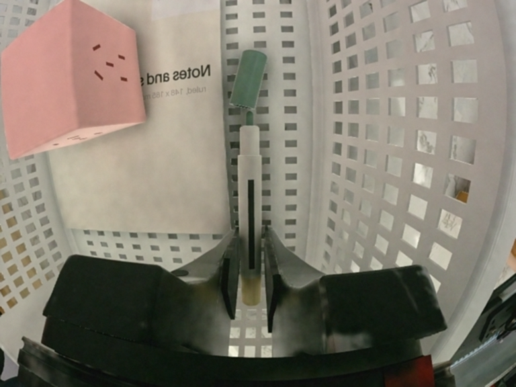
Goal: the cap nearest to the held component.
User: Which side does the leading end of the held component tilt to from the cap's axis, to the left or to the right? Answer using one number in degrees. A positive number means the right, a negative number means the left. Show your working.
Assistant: Leading end at (249, 111)
50 mm back along its center line: (250, 205)
If it were straight, that would be at (229, 201)
The difference has a component of 20.5 px to the right
At about 1.84 px/mm, that's 20.5 / 1.84 = 11.1 mm
Its back end leans asin(11.1 / 50) = 13° that way, so its leading end points to the left
Final answer: -13
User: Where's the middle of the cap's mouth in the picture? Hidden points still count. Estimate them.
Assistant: (242, 106)
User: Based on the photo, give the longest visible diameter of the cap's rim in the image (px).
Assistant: 20
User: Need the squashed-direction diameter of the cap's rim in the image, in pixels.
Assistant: 1
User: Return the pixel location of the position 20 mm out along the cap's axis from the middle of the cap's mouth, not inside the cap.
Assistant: (233, 143)
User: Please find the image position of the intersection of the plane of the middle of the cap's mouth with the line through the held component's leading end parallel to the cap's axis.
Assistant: (250, 108)
